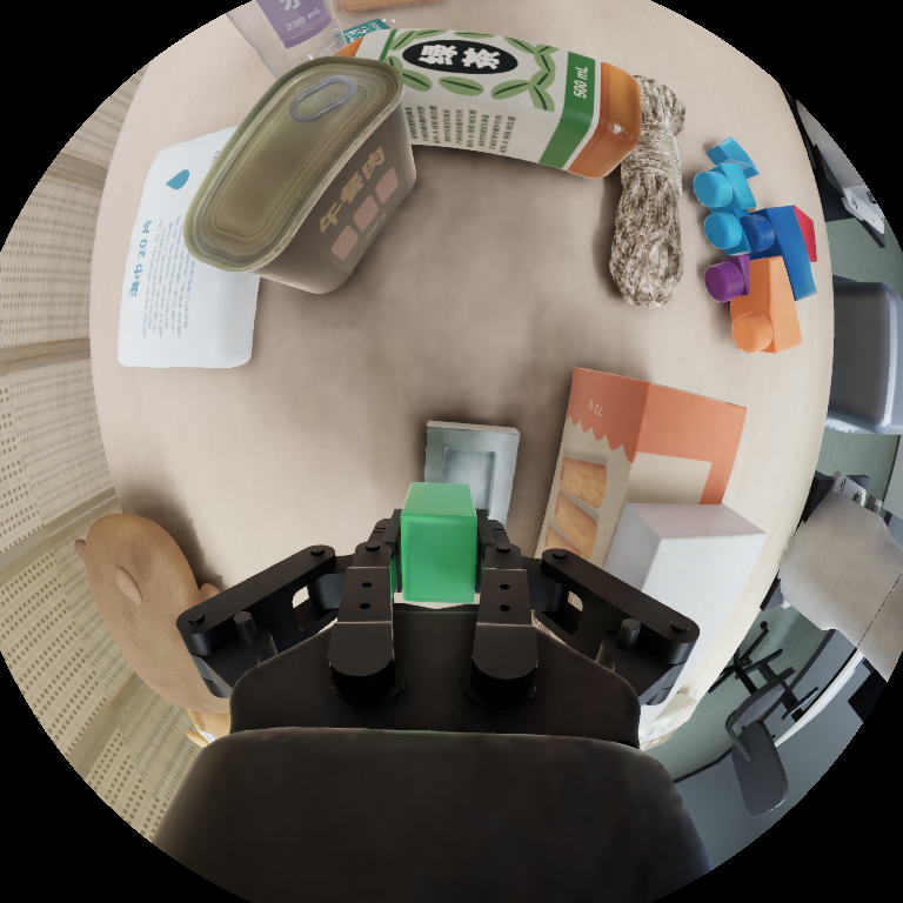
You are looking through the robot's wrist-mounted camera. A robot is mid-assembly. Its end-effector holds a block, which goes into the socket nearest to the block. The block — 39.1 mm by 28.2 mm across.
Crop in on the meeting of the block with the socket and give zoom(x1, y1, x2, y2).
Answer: zoom(300, 430, 540, 670)
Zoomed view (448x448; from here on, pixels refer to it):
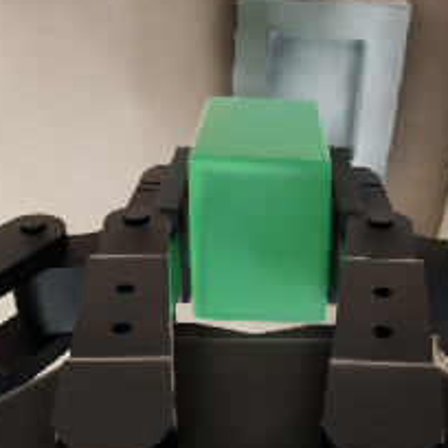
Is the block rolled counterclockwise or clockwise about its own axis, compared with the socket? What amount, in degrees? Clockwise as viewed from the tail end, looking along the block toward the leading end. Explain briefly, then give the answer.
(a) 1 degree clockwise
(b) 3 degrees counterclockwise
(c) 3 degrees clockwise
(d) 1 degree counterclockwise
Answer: Across its leading end, its midline runs from (207,167) to (317,170)
Matched to the socket, that would run from (207,164) to (317,172)
So it's rolled about 3° counterclockwise
Answer: b
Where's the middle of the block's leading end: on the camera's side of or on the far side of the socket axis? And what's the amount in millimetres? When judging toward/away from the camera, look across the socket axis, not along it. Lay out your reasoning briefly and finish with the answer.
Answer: Leading end at (262,169), socket at (314,99)
Gap along the axis ≈ 31.3 mm
Pushed straight in, it lands at (264,118)
Its miss has a component of 16.8 px away from the camera
Scale that way ≈ 3.06 px/mm
Offset = 16.8 / 3.06 = 5.5 mm
Answer: 5.5 mm to the far side
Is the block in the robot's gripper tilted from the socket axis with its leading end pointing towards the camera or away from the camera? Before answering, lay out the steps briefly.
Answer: If it were straight, the block would be seen about 29° from end-on
It's seen about 24° from end-on
Its tail end leans 29 - 24 = 5° towards the camera, so its leading end points away from the camera
Answer: Away
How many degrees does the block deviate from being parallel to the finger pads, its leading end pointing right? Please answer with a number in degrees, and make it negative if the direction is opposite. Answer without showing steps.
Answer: 0
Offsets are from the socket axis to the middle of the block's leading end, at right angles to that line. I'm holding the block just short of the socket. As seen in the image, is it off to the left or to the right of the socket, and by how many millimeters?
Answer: To the left, 15.0 mm
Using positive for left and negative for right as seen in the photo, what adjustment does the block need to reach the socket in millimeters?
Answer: -15.0 mm
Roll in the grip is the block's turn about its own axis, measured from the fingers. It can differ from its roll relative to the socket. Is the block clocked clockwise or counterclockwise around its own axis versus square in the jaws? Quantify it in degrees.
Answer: 1 degree clockwise
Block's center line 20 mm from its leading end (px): (261,204)
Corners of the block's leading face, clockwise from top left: (207,94), (321,97), (313,236), (208,233)
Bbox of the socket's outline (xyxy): [260, 31, 371, 161]
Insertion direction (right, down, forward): [-0.01, -0.30, 0.95]
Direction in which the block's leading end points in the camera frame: [-0.02, -0.21, 0.98]
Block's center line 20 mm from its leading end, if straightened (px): (260,211)
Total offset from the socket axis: 16.0 mm
